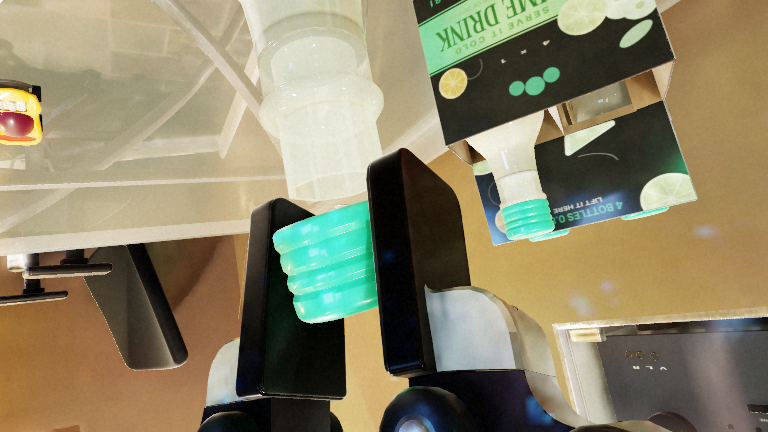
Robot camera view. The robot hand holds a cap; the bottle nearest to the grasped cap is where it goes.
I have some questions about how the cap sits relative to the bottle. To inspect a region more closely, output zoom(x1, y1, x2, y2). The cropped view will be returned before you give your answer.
zoom(190, 90, 440, 340)
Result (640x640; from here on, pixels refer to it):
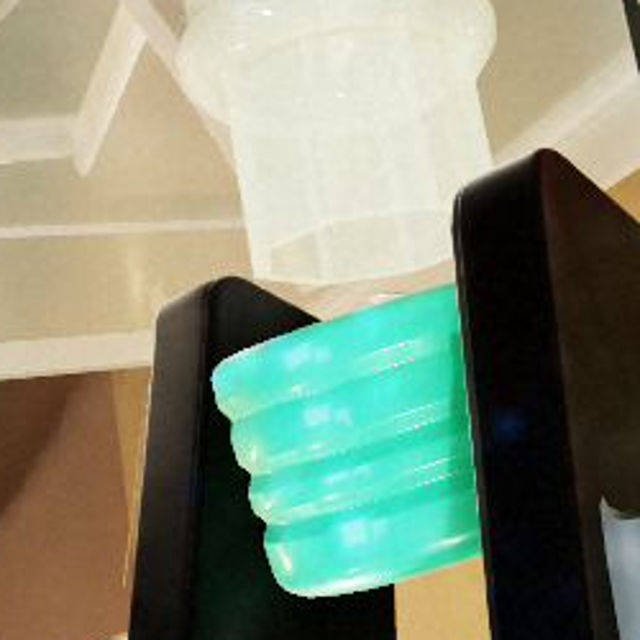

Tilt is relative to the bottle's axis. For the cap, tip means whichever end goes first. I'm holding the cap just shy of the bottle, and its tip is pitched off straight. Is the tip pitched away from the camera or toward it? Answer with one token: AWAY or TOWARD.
TOWARD

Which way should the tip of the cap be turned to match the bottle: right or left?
Right

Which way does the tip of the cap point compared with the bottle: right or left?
Left

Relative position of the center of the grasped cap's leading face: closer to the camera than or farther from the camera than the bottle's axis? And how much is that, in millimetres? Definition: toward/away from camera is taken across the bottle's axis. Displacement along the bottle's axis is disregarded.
closer, 2.3 mm

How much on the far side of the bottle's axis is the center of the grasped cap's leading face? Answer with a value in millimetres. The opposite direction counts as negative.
-2.3

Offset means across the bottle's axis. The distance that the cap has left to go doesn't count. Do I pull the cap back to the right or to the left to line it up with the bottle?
right

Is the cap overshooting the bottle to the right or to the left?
left

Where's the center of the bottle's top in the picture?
[375, 247]

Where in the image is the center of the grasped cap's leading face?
[376, 315]

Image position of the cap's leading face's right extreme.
[539, 263]

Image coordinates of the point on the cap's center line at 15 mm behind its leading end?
[438, 507]

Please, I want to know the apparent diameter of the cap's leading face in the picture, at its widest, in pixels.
348 px

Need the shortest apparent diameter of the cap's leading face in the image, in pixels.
21 px

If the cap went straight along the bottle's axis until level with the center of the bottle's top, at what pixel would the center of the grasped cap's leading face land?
[363, 241]

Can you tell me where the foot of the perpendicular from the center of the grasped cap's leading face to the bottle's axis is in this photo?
[388, 319]

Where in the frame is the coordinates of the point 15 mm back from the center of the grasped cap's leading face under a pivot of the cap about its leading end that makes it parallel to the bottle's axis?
[413, 515]
